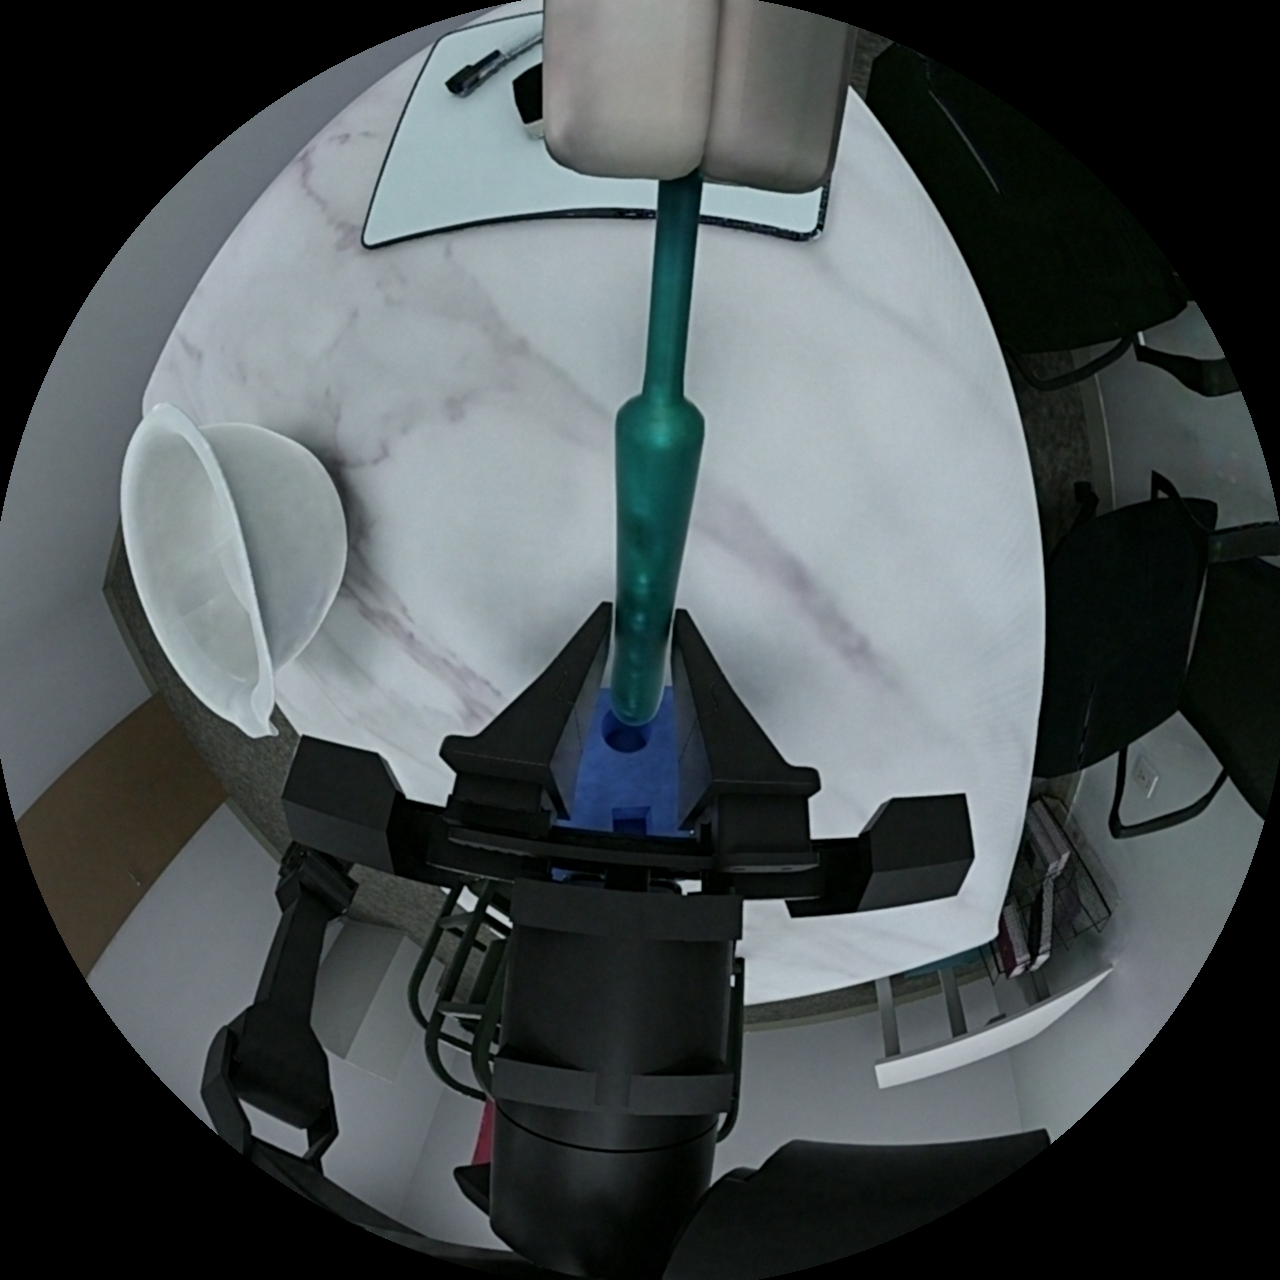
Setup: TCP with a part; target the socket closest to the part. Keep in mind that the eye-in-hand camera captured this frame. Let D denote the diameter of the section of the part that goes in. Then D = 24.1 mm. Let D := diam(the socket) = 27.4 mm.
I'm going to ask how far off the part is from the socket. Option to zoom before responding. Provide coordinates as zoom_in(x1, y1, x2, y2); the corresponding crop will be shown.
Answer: zoom_in(520, 610, 720, 810)
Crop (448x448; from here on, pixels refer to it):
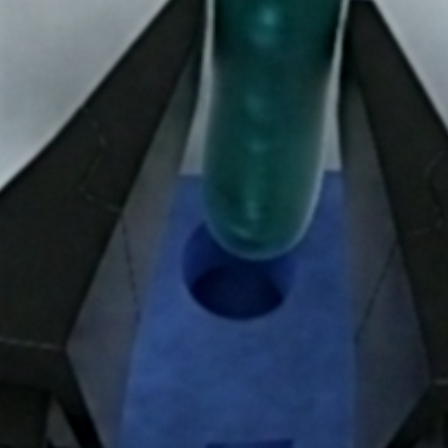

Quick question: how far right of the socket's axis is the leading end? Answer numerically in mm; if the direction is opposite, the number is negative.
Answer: 2.6

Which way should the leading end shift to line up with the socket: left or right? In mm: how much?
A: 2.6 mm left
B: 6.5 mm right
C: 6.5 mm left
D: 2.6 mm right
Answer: A

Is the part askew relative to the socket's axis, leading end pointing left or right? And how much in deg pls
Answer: 1° right

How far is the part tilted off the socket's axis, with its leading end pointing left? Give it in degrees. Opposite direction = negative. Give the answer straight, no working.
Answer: -1

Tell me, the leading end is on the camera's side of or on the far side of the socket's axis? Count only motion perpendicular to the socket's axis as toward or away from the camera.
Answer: Far side

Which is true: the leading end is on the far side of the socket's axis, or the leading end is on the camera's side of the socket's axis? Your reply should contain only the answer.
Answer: Far side

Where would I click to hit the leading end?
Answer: (256, 214)

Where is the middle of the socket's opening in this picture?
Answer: (239, 264)

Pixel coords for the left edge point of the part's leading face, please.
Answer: (206, 209)

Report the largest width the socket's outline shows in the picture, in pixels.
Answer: 117

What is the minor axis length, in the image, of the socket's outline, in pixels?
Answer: 107

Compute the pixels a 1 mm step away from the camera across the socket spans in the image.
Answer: 3.9

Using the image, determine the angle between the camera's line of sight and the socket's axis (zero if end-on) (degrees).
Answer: 21

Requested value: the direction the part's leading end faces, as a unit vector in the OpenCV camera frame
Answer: [-0.05, 0.54, 0.84]

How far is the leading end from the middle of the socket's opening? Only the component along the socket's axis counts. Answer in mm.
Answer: 22.0 mm

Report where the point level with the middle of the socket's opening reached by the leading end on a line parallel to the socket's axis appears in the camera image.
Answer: (251, 252)

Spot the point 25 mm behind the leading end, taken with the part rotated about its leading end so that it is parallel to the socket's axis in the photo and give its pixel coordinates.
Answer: (263, 162)
